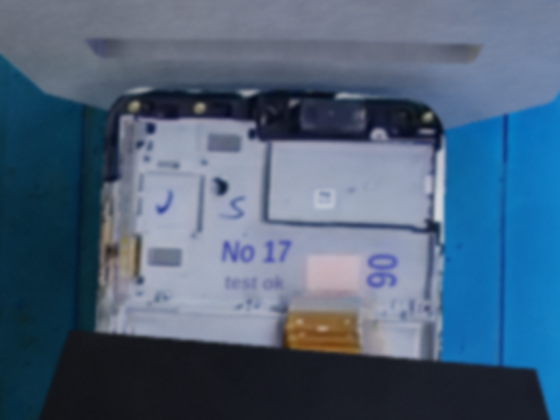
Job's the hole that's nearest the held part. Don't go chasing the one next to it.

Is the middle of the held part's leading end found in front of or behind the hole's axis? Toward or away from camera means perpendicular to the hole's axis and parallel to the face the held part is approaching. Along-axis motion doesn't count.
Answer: behind
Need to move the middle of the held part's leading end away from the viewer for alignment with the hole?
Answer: no
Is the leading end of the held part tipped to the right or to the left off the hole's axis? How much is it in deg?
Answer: left, 0.1°
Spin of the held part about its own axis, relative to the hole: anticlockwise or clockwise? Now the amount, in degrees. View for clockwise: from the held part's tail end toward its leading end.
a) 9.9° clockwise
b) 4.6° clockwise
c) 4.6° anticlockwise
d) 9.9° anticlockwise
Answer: b
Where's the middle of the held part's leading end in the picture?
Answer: (276,92)
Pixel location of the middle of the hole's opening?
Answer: (281,50)
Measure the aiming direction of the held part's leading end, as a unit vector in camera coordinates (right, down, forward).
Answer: [0.04, -1.00, 0.05]
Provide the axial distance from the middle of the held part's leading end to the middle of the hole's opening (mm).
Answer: 3.9 mm
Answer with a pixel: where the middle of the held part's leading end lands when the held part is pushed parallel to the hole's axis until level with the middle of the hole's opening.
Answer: (276,75)
